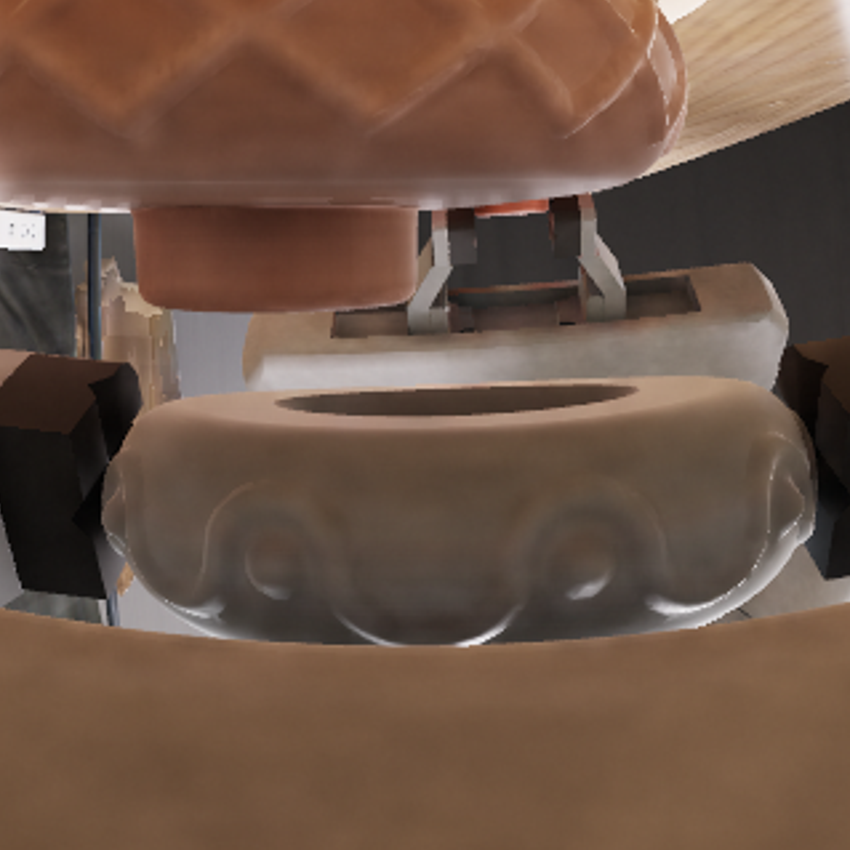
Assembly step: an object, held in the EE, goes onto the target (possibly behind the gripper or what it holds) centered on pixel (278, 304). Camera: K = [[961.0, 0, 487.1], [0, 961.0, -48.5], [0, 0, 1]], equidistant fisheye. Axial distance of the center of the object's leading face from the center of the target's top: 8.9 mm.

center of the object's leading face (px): (456, 399)
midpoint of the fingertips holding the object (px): (460, 426)
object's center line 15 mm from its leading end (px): (464, 559)
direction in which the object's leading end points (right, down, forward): [-0.05, -0.93, 0.38]
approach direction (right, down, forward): [-0.06, -0.95, 0.29]
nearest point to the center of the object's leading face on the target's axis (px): (283, 398)
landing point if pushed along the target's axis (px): (451, 302)
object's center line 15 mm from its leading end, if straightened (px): (466, 554)
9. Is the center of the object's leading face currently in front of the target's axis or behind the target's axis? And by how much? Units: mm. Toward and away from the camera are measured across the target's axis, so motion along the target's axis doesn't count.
Can't tell exactly from this view: somewhere between 7.0 mm in front and 3.0 mm behind. A closer look or another angle would help.
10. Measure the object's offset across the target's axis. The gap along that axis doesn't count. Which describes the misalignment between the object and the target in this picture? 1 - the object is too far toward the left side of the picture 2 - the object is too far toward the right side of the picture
2
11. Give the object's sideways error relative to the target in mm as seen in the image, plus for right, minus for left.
+15.7 mm
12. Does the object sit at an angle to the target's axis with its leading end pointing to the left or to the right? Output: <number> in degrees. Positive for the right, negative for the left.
1
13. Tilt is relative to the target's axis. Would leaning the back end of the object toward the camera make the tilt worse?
Yes
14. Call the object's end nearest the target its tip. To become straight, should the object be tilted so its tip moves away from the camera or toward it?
It should be tilted so its tip moves toward the camera.
